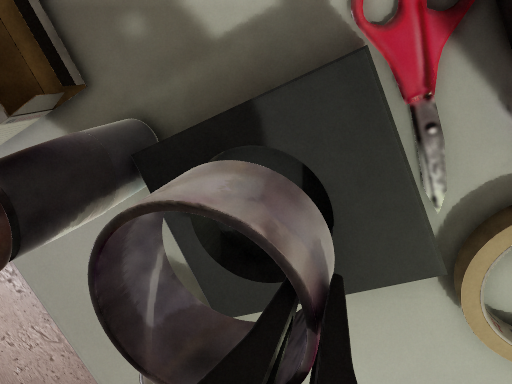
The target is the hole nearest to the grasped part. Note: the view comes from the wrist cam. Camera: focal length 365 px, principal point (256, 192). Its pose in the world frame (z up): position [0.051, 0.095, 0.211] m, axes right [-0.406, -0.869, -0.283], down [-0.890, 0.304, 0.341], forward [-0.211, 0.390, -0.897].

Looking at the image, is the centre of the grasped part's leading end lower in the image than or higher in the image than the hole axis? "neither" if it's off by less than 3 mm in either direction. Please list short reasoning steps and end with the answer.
Leading end at (239, 250), hole at (257, 218)
Gap along the axis ≈ 44.5 mm
Pushed straight in, it lands at (266, 209)
Its miss has a component of 9.9 px up in the image
Scale that way ≈ 1.7 px/mm
Offset = 9.9 / 1.7 = 5.8 mm
So: Higher

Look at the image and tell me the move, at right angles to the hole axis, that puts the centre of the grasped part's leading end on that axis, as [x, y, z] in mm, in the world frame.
[-3.2, 6.8, 0.0]

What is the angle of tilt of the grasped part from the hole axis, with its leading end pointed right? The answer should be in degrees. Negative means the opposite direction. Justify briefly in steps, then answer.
Leading end at (239, 250)
30 mm back along its center line: (210, 292)
If it were straight, that would be at (211, 291)
The difference has a component of 0.8 px left
At about 2.69 px/mm, that's 0.8 / 2.69 = 0.3 mm
Its back end leans asin(0.3 / 30) = 1° that way, so its leading end points right
So: 1

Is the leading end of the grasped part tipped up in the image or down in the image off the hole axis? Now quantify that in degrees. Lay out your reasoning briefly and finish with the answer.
Leading end at (239, 250)
30 mm back along its center line: (210, 292)
If it were straight, that would be at (211, 291)
The difference has a component of 0.8 px down in the image
At about 2.39 px/mm, that's 0.8 / 2.39 = 0.3 mm
Its back end leans asin(0.3 / 30) = 1° that way, so its leading end points up in the image
So: Up, 1°

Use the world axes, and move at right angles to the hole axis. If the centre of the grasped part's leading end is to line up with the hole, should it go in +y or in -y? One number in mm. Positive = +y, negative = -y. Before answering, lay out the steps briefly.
Move right ≈ -4.8 mm, along [-0.42, -0.91, 0.00]
Move down in the image ≈ 5.8 mm, along [-0.91, 0.42, 0.00]
y: -4.8 × -0.91 + 5.8 × 0.42 = 6.8 mm
So: 6.8

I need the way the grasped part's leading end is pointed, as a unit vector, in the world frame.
[0.01, -0.01, -1.00]

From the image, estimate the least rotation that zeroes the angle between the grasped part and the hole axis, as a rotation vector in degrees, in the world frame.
[1, 0, 0]
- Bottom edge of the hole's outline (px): (257, 282)
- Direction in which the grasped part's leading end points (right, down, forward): [0.29, -0.35, 0.89]
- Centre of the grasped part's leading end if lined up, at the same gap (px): (228, 260)
